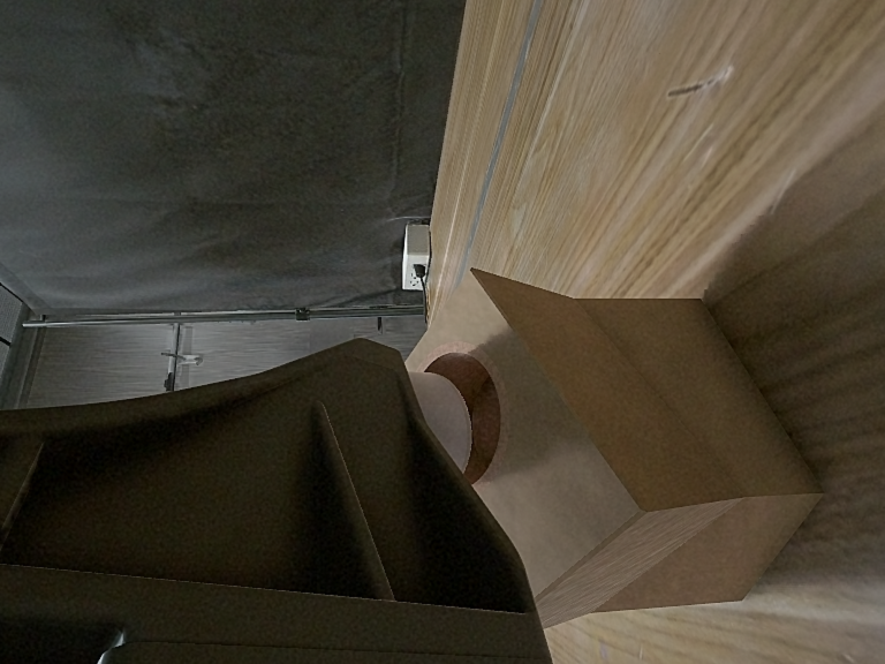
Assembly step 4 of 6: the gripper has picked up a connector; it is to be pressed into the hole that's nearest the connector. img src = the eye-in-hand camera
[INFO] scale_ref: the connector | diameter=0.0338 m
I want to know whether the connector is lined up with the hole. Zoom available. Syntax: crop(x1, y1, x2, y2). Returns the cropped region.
crop(270, 240, 570, 540)
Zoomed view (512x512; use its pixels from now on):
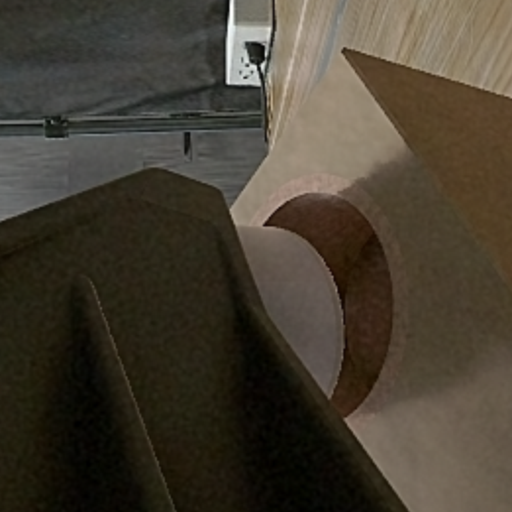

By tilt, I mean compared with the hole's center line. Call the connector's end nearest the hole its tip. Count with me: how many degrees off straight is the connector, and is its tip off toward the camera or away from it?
1.9 degrees, away from the camera.

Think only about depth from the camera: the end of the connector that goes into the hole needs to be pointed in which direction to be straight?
Toward the camera

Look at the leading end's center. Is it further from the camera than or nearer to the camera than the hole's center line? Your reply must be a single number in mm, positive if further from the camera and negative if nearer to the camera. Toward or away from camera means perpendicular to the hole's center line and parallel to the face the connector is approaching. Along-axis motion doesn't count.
+6

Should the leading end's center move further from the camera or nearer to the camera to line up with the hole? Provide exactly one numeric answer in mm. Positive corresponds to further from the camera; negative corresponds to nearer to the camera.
-6

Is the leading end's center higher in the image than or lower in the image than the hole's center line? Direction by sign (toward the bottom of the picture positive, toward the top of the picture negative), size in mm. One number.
+4

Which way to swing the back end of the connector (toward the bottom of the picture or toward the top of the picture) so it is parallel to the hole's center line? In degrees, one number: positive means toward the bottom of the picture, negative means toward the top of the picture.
-2.8

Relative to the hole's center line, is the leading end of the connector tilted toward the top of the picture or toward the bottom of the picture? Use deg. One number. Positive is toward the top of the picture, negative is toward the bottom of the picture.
+2.8

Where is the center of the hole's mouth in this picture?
(307, 307)

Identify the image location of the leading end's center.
(272, 330)

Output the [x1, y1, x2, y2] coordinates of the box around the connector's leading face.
[209, 227, 346, 438]

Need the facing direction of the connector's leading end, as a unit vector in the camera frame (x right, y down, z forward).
[0.73, 0.09, 0.68]

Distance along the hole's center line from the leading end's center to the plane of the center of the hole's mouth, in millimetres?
2 mm

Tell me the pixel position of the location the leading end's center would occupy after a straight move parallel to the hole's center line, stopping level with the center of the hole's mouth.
(280, 331)
